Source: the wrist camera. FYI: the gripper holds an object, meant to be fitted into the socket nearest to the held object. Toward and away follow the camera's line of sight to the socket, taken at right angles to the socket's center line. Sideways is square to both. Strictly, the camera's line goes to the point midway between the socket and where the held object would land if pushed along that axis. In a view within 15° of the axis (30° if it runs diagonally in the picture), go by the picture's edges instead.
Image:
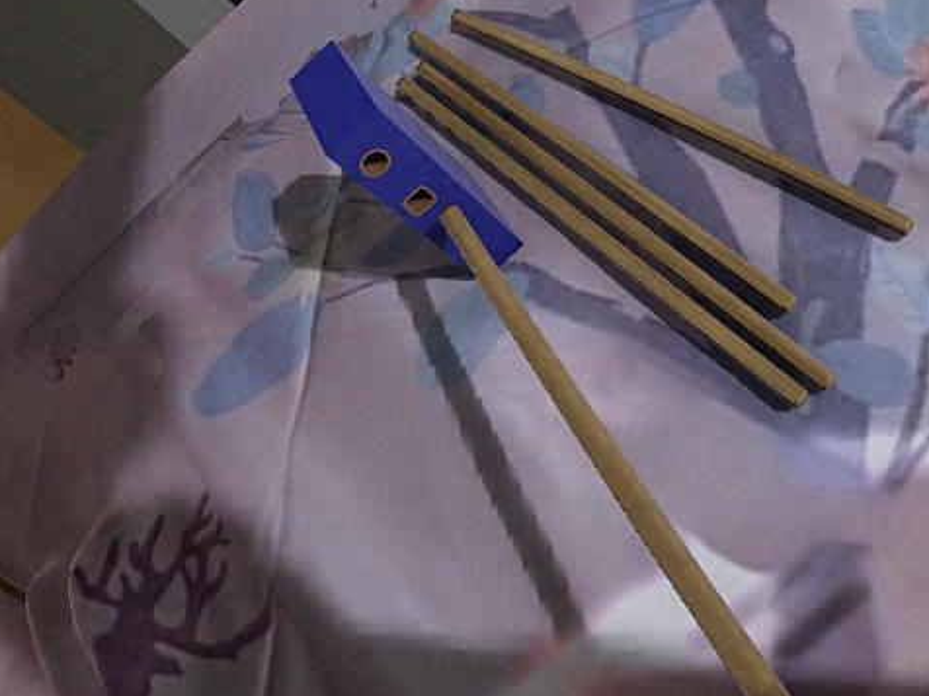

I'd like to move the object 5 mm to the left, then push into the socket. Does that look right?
No. Swing the object's rear end 4 degrees further from the camera, pivoting on its leading end. Twist it 8 degrees anticlockwise, as seen from its rear end. Then make that move, and push it straight in.
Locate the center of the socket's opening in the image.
(419, 201)
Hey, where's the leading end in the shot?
(448, 212)
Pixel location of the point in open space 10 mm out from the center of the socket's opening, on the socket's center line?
(433, 222)
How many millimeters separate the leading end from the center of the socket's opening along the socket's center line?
10 mm
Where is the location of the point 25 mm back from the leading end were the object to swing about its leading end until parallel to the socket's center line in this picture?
(488, 270)
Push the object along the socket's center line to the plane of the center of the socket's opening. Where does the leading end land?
(435, 192)
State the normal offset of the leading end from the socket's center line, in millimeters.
5
